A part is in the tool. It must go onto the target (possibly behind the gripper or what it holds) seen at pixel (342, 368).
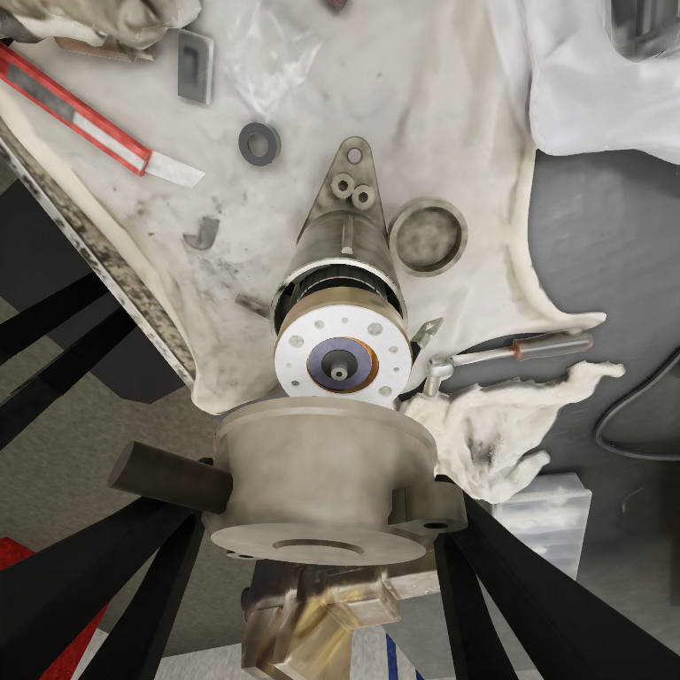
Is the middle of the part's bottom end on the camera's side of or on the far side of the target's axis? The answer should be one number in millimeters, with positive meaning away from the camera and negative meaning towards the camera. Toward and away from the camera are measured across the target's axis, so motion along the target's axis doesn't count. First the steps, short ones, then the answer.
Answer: Leading end at (325, 452), target at (342, 368)
Gap along the axis ≈ 31.3 mm
Pushed straight on, it lands at (331, 389)
Its miss has a component of 21.3 px away from the camera
Scale that way ≈ 2.04 px/mm
Offset = 21.3 / 2.04 = 10.4 mm
Answer: 10.4

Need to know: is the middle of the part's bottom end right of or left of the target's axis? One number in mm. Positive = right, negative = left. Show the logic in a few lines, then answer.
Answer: Leading end at (325, 452), target at (342, 368)
Gap along the axis ≈ 31.3 mm
Pushed straight on, it lands at (331, 389)
Its miss has a component of 9.9 px left
Scale that way ≈ 2.57 px/mm
Offset = 9.9 / 2.57 = 3.9 mm
Answer: -3.9

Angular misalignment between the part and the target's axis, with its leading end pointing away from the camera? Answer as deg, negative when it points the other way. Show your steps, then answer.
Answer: If it were straight, the part would be seen about 50° from end-on
It's seen about 68° from end-on
Its tail end leans 68 - 50 = 18° away from the camera, so its leading end points towards the camera
Answer: -18

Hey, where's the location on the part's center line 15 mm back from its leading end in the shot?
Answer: (322, 501)

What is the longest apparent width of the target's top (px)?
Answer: 138

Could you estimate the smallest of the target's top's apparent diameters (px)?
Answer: 111

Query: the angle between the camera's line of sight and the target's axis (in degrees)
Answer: 36

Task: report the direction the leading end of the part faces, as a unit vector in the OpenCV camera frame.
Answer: [0.05, -0.77, 0.64]

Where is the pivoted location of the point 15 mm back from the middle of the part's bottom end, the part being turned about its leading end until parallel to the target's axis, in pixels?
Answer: (322, 494)
